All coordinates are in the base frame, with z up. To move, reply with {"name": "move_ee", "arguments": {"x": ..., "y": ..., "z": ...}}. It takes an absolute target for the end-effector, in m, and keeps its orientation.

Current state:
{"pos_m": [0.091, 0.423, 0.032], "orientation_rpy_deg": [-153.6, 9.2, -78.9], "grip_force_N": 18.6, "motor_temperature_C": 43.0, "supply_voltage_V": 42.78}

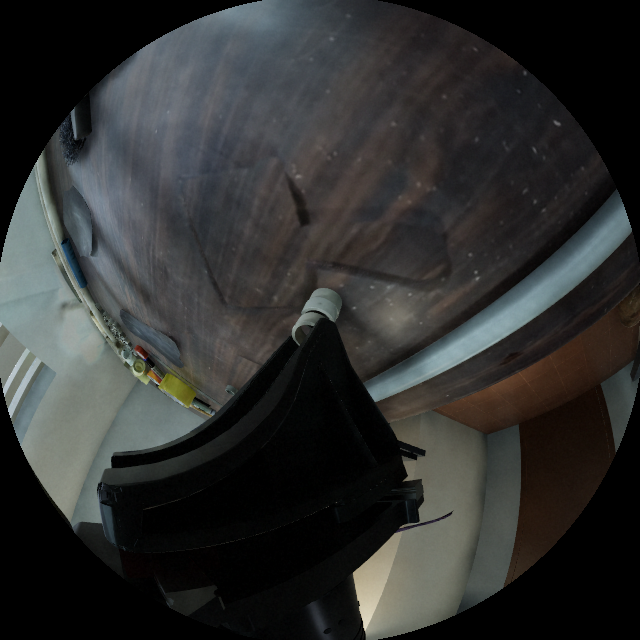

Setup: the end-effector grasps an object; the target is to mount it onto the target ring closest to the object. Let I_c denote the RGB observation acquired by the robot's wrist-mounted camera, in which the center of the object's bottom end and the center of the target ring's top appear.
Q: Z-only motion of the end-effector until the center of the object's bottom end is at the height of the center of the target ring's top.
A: {"name": "move_ee", "arguments": {"x": 0.091, "y": 0.423, "z": 0.028}}
